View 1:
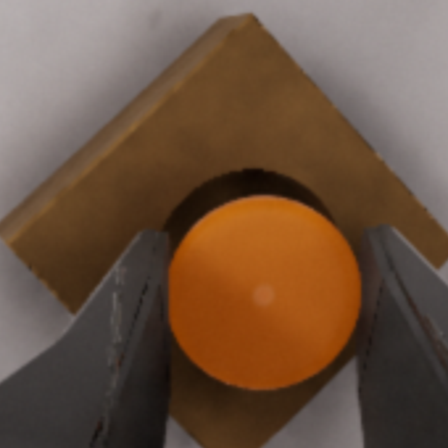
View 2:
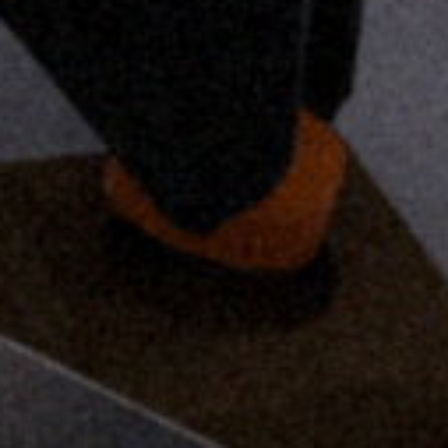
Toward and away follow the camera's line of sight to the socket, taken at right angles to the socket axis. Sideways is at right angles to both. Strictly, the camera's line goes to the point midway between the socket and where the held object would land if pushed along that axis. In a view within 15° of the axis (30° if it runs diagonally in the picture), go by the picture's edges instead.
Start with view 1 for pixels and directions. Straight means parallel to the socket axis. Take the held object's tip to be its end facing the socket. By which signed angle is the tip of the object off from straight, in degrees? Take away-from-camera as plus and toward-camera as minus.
+16°

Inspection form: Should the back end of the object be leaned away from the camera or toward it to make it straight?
The back end should be leaned 16° away from the camera.

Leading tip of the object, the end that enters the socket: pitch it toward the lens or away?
Toward the lens

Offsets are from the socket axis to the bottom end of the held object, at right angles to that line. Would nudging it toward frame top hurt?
No

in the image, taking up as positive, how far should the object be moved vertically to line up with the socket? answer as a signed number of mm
+1.6 mm

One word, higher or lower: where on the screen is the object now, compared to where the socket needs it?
lower

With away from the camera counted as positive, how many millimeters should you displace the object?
-0.9 mm
